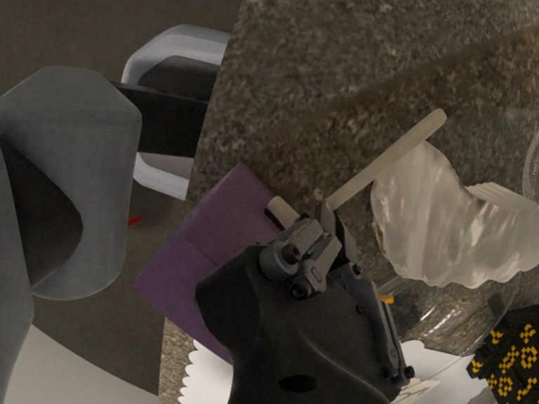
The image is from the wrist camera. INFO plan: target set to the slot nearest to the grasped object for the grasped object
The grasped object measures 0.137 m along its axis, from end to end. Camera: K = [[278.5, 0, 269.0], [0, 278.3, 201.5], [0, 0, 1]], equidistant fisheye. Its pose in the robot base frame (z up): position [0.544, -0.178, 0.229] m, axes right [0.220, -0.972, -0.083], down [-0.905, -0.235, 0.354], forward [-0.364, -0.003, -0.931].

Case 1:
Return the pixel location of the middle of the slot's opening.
(289, 235)
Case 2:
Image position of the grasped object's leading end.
(291, 234)
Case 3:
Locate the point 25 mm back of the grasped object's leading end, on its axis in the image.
(319, 213)
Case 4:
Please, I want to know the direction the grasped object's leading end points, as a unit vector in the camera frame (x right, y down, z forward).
[-0.74, 0.60, 0.29]
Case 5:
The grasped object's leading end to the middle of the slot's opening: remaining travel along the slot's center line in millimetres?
4.9 mm
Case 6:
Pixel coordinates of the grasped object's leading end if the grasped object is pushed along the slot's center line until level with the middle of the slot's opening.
(285, 238)
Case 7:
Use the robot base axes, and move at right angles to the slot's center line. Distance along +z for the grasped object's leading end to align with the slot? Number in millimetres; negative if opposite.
-10.0
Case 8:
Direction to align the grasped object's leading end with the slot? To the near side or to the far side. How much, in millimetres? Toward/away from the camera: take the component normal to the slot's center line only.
Hard to tell from this view: probably between 6.0 mm to the far side and 16.0 mm to the far side. I'd look again from closer, or from another side.
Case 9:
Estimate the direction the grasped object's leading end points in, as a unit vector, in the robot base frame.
[-0.81, 0.58, 0.00]
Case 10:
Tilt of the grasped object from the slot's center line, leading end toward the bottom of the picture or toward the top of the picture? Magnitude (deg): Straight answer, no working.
1° up
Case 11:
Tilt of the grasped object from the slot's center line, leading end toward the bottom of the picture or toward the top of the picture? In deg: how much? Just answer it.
1° up
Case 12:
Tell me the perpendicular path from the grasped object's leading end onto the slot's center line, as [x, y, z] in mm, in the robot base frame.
[-2.2, -3.2, -10.0]
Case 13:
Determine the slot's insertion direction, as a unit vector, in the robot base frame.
[-0.83, 0.56, 0.00]
